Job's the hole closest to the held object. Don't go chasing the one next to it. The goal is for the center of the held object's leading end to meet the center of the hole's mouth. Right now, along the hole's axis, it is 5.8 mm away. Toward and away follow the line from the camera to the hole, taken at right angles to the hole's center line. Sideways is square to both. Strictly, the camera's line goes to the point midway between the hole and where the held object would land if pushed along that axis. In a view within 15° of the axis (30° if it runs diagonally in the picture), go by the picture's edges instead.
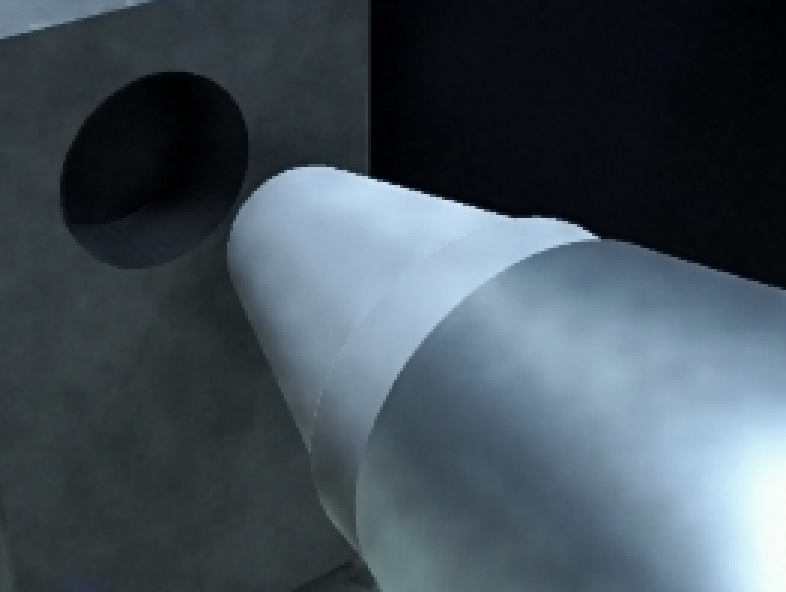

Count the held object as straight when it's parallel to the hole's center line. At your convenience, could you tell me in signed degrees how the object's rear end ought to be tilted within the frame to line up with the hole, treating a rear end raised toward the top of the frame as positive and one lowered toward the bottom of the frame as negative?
+2°

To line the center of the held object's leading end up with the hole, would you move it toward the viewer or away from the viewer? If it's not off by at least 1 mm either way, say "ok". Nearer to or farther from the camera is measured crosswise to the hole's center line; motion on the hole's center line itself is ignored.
Toward

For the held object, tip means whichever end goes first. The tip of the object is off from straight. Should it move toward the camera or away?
toward

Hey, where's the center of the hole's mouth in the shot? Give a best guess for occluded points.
(158, 172)

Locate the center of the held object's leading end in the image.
(286, 230)

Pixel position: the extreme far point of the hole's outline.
(223, 220)

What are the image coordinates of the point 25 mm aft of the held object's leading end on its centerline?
(410, 332)

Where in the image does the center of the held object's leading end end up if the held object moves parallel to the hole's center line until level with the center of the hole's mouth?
(259, 210)

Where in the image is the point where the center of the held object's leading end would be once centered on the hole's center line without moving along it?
(184, 192)
